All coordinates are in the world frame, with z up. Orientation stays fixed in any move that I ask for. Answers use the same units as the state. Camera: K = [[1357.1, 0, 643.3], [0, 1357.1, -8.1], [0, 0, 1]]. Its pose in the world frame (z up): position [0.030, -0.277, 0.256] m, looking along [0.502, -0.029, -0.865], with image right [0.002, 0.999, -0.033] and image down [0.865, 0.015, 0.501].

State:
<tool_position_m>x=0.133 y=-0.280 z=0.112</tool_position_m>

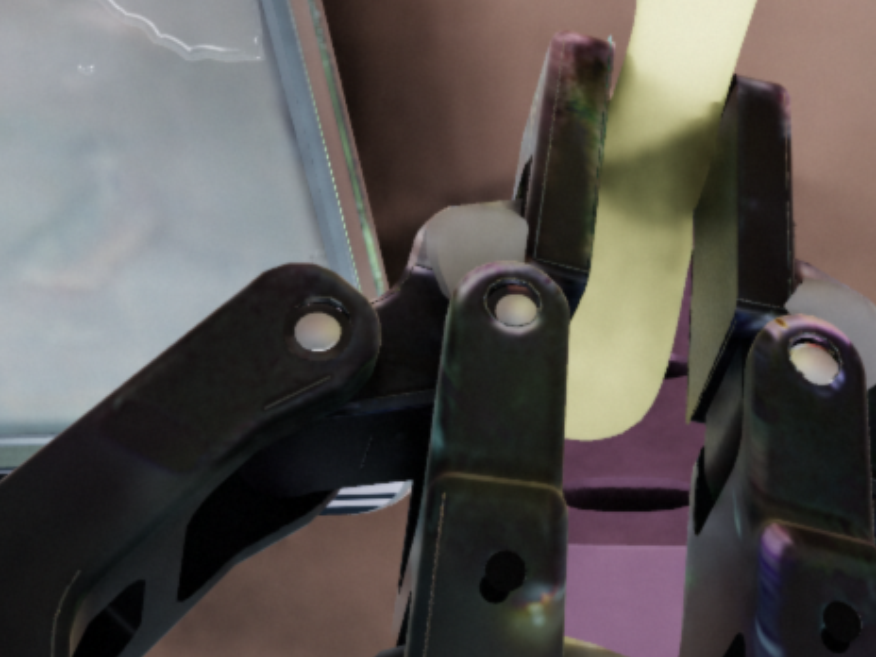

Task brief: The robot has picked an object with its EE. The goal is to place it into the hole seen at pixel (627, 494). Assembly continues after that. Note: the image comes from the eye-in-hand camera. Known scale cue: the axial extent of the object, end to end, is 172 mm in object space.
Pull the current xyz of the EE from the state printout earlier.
x=0.133 y=-0.280 z=0.112

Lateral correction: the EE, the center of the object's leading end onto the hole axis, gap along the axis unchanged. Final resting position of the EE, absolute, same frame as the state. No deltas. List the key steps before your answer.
Now at x=0.133 y=-0.280 z=0.112
Move by x=0.000 y=0.009 z=-0.006
x: 0.133 + 0.000 = 0.133
y: -0.280 + 0.009 = -0.271
z: 0.112 - 0.006 = 0.106
=> x=0.133 y=-0.271 z=0.106
